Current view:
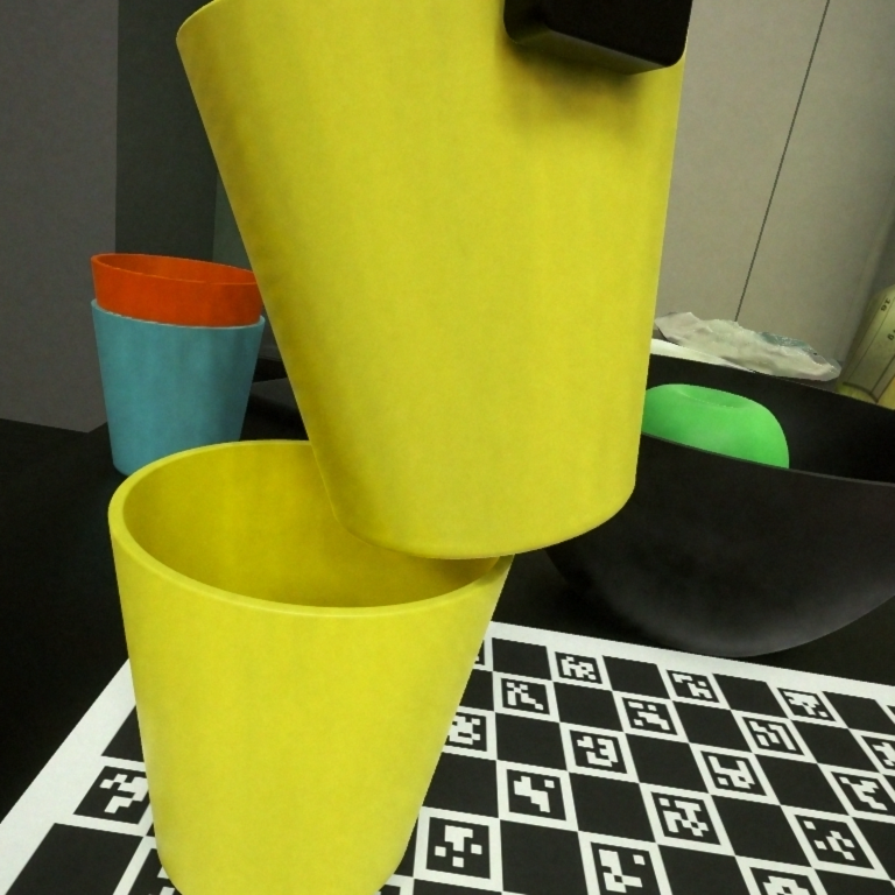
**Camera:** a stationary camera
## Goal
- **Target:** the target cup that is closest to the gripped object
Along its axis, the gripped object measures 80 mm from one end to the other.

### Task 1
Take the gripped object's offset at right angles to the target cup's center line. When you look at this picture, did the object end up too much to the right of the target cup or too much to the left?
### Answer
right
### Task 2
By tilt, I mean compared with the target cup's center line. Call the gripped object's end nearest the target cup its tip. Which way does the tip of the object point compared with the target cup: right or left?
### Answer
Right
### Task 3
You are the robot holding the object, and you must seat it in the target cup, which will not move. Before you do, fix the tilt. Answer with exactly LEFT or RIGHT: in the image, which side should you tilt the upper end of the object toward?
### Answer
RIGHT
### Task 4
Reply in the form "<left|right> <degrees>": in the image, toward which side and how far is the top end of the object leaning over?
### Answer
left 15.7
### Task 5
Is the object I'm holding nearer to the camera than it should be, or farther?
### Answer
It's nearer than it should be.
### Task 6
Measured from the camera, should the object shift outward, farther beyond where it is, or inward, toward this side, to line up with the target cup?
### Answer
Outward
